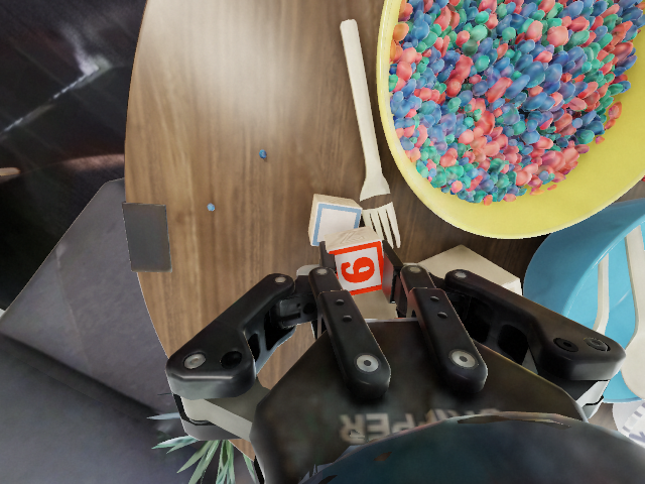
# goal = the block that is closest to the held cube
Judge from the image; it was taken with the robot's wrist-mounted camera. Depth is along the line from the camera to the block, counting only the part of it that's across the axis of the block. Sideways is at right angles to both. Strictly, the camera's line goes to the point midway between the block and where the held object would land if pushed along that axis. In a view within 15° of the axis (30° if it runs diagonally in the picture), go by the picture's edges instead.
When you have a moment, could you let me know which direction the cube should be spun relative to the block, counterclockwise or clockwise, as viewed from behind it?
Clockwise
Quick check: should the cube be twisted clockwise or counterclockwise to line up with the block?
clockwise
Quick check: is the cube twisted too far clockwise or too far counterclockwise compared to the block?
counterclockwise
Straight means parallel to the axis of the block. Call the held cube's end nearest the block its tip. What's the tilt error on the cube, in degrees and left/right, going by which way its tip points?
1.9° right
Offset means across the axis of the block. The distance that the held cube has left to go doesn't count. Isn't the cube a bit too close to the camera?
No
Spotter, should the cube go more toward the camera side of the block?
Yes
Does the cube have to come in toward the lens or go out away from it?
in
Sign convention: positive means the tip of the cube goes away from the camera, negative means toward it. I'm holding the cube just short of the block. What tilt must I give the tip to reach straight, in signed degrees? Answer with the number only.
-3.6
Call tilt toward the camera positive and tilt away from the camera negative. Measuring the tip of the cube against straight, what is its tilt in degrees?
-3.6°
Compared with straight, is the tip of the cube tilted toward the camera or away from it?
The tip is tilted 3.6° away from the camera.
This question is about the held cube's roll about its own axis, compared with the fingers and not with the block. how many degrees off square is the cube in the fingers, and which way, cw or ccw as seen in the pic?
11.2° ccw
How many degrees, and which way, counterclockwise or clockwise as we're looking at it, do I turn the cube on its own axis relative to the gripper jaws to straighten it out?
11.2 degrees clockwise
